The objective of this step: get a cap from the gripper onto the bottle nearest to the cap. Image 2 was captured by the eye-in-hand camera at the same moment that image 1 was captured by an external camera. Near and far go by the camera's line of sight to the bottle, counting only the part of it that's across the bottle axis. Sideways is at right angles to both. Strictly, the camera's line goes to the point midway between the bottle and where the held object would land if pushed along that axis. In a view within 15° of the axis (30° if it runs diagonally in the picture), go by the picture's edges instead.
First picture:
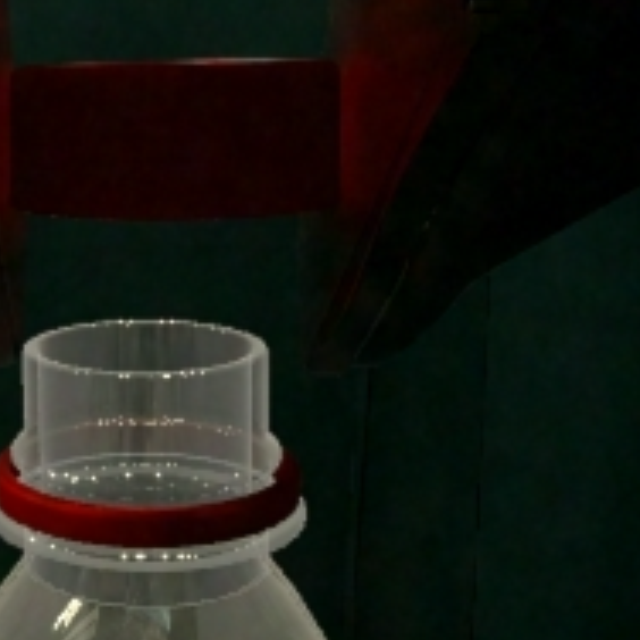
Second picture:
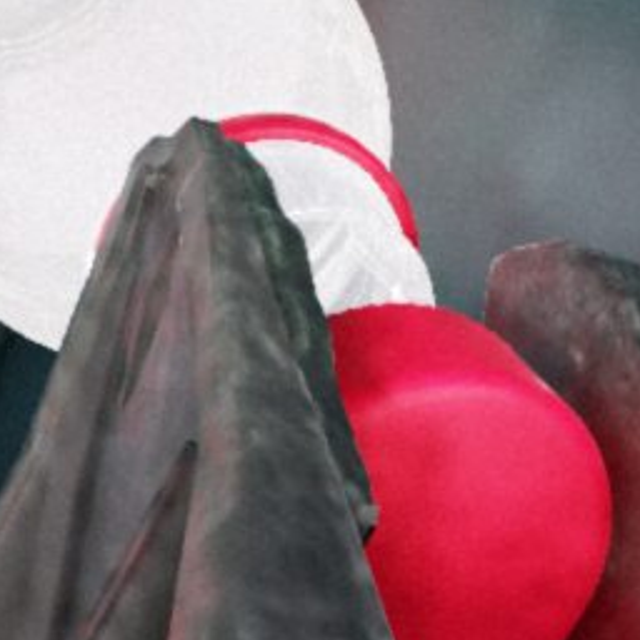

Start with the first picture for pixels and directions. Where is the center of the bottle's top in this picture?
[143, 344]
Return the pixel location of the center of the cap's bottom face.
[173, 201]
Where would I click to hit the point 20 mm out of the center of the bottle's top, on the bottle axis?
[141, 148]
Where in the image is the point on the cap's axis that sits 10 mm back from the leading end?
[172, 97]
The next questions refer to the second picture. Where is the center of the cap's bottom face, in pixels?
[368, 482]
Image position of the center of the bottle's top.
[305, 336]
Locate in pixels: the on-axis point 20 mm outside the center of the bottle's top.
[386, 443]
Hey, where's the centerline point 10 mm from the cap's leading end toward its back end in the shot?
[415, 544]
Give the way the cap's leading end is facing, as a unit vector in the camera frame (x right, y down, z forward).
[-0.38, -0.33, 0.86]
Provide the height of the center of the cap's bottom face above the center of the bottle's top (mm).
15.3 mm
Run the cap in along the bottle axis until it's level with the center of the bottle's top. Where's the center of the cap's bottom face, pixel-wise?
[309, 398]
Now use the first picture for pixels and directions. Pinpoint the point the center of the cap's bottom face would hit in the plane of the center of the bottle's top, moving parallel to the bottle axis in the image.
[174, 356]
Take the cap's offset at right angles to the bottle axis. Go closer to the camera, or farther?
Farther.
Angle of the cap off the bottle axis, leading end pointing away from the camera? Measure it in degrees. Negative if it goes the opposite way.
-1.3
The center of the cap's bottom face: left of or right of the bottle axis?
Right
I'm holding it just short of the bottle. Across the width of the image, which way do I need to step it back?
To the left.
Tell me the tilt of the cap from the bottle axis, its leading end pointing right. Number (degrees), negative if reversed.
0.0
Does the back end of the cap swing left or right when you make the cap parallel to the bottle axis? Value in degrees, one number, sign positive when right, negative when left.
0.0
